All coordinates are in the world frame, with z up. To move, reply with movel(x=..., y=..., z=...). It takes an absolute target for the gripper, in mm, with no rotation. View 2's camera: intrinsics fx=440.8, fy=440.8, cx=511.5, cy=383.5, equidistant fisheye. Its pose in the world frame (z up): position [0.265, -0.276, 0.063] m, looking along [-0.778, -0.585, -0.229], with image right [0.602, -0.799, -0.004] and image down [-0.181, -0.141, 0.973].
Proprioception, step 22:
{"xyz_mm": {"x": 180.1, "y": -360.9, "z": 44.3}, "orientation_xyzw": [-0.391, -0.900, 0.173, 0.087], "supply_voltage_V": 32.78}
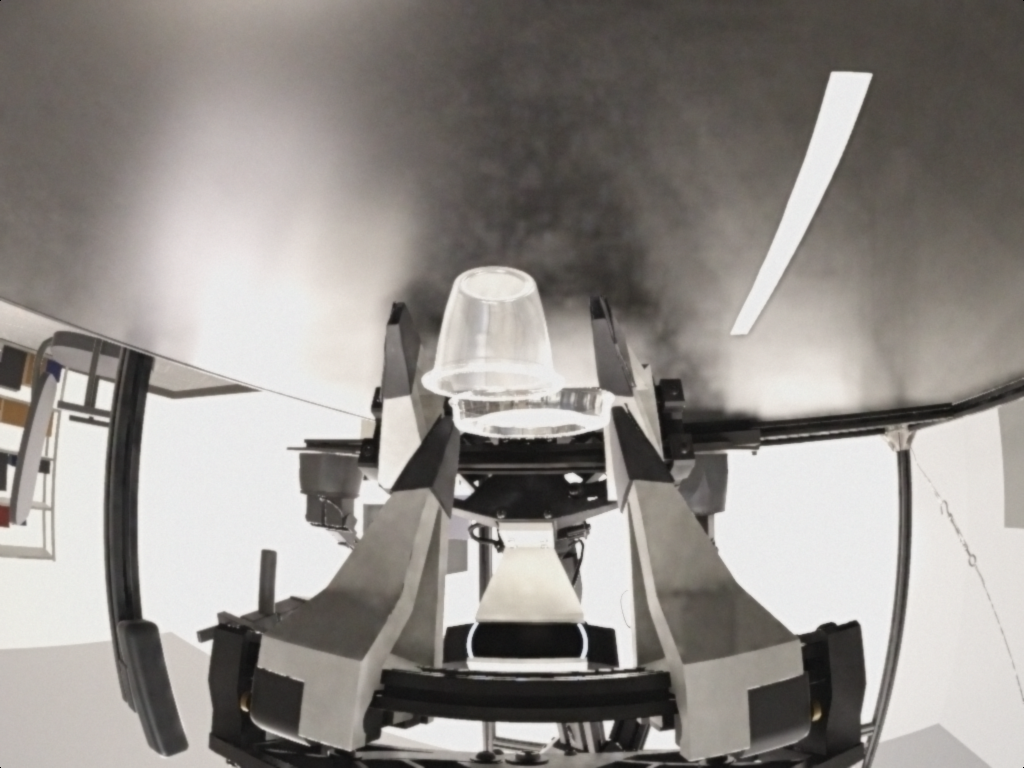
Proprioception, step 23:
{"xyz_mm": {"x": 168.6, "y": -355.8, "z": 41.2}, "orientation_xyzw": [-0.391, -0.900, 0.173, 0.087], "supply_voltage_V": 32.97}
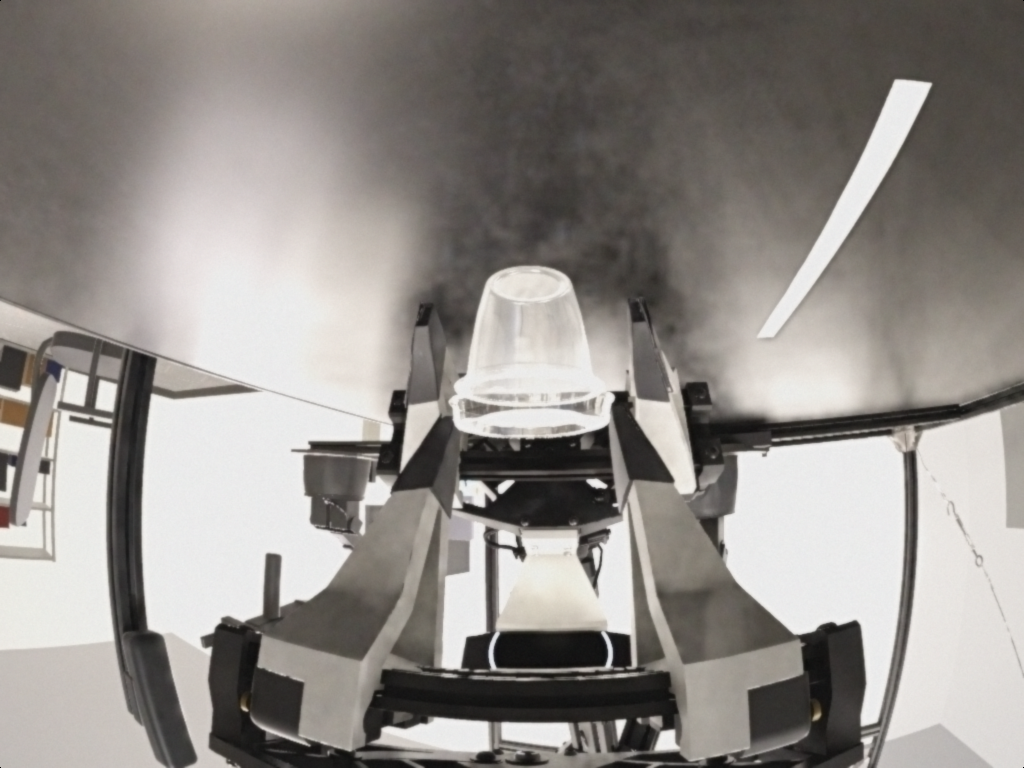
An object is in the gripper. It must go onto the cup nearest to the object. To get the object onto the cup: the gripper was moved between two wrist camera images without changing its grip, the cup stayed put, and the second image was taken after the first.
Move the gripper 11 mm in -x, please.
movel(x=157.6, y=-355.8, z=41.2)
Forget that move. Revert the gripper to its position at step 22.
movel(x=180.1, y=-360.9, z=44.3)
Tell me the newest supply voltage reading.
32.97 V
